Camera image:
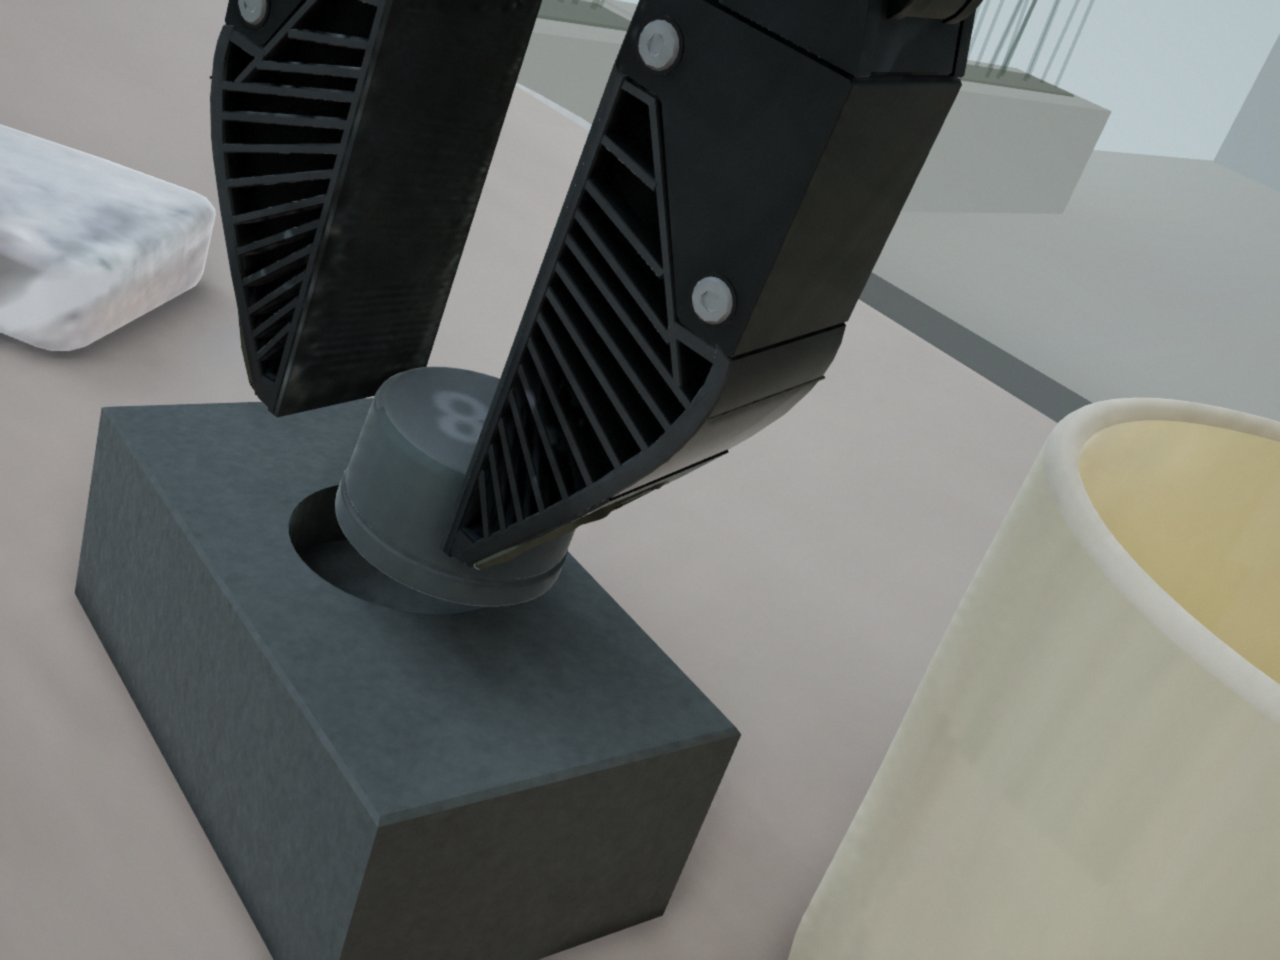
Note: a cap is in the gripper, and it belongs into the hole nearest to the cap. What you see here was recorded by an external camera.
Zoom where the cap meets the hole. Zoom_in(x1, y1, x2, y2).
zoom_in(150, 310, 650, 810)
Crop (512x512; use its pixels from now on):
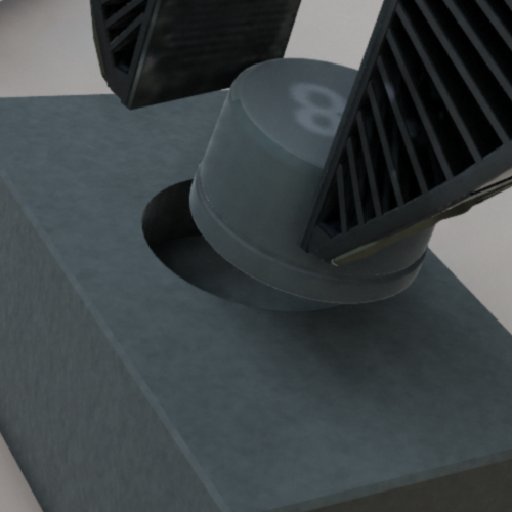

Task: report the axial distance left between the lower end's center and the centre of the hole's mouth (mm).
10

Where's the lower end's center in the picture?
(306, 228)

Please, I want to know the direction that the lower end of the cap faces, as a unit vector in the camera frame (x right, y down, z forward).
[-0.37, 0.81, 0.46]

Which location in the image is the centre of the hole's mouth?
(261, 239)

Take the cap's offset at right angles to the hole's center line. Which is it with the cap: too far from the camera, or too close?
Too close to the camera, 11 mm.

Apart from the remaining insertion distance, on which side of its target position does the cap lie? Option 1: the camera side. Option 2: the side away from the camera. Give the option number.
1

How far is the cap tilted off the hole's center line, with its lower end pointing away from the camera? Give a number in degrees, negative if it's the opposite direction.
+1

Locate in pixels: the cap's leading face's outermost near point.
(289, 296)

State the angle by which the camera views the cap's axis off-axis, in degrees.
58

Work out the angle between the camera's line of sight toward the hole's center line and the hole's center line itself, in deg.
58

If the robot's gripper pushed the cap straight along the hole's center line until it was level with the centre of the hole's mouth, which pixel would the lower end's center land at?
(288, 291)
